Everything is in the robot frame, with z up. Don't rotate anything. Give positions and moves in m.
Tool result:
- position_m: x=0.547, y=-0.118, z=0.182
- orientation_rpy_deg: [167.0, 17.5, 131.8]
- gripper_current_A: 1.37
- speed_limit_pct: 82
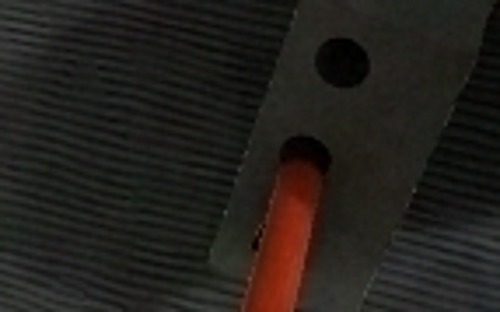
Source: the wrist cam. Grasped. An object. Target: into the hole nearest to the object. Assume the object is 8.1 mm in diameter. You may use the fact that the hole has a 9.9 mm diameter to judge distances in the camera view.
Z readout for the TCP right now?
0.182 m
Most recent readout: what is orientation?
[167.0, 17.5, 131.8]
